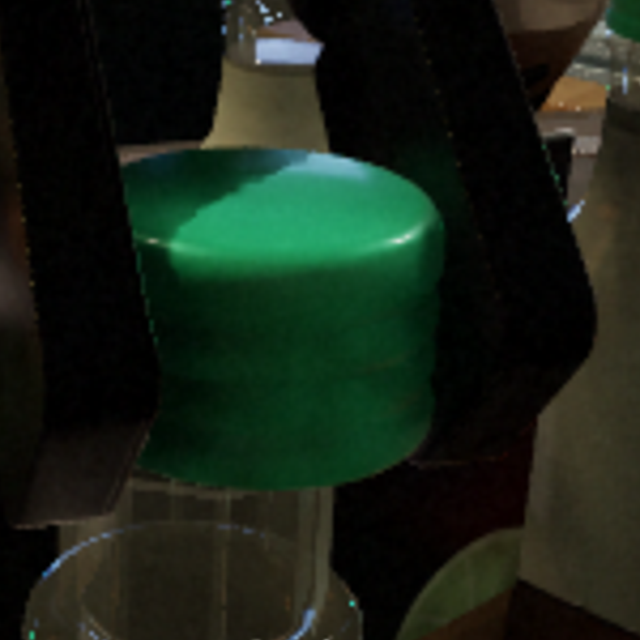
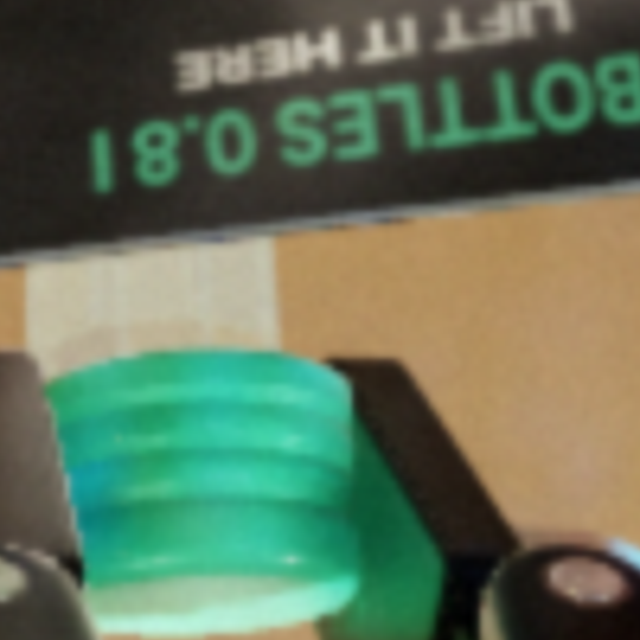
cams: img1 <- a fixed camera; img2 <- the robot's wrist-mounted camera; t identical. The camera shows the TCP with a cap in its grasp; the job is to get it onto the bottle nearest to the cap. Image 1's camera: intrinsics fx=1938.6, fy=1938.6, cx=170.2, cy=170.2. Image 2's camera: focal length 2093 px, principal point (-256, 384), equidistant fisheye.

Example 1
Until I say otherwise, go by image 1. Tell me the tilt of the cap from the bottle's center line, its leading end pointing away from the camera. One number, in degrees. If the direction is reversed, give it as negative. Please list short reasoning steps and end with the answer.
If it were straight, the cap would be seen about 65° from end-on
It's seen about 65° from end-on
Its rear end leans 65 - 65 = 0°
Final answer: 0
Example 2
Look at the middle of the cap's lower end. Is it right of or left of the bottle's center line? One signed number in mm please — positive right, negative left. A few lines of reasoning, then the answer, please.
Leading end at (251, 415), bottle at (200, 434)
Gap along the axis ≈ 2.4 mm
Pushed straight on, it lands at (249, 445)
Its miss has a component of 49.8 px right
Scale that way ≈ 13.67 px/mm
Offset = 49.8 / 13.67 = 3.6 mm
Final answer: 3.6
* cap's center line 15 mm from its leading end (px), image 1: (260, 219)
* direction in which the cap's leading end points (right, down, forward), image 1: [-0.03, 0.95, 0.30]
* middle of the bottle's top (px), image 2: (156, 356)
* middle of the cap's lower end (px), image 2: (189, 395)
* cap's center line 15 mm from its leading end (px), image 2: (197, 582)
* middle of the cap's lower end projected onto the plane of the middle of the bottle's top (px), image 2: (188, 366)
